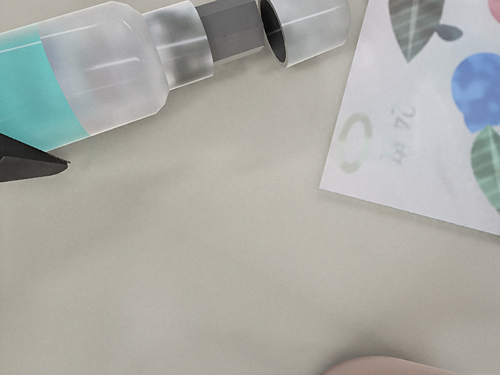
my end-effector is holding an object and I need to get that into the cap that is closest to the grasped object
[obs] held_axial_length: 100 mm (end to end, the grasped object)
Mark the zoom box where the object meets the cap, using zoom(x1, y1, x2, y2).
zoom(0, 0, 290, 290)
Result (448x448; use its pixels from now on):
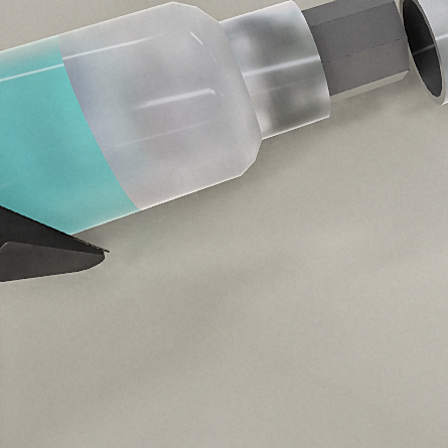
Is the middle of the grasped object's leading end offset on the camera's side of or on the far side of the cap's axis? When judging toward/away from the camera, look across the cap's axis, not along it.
Far side
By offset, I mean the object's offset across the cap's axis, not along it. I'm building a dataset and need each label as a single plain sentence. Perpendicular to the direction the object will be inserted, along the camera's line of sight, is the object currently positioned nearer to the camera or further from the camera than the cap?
It is positioned further from the camera.
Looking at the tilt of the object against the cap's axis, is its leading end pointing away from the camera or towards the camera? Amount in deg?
Away, 6°
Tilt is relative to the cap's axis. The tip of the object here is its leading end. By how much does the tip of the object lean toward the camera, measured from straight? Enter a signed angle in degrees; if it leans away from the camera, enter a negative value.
-6°
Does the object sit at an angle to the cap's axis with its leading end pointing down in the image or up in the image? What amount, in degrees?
Down, 3°
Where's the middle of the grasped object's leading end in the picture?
[391, 34]
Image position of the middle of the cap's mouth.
[421, 48]
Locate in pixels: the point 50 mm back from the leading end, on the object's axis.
[175, 103]
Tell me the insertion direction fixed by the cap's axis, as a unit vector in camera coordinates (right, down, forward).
[0.92, -0.39, 0.06]
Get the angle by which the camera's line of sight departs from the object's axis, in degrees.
72°
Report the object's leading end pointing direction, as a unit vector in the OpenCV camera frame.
[0.91, -0.37, 0.17]
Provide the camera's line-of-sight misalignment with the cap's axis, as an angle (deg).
76°
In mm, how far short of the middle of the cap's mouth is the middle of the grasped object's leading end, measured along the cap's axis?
3.7 mm
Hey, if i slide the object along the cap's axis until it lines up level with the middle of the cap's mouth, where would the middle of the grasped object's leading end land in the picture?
[406, 28]
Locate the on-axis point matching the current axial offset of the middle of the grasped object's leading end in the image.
[406, 55]
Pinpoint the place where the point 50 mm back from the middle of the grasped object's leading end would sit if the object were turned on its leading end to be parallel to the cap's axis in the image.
[183, 117]
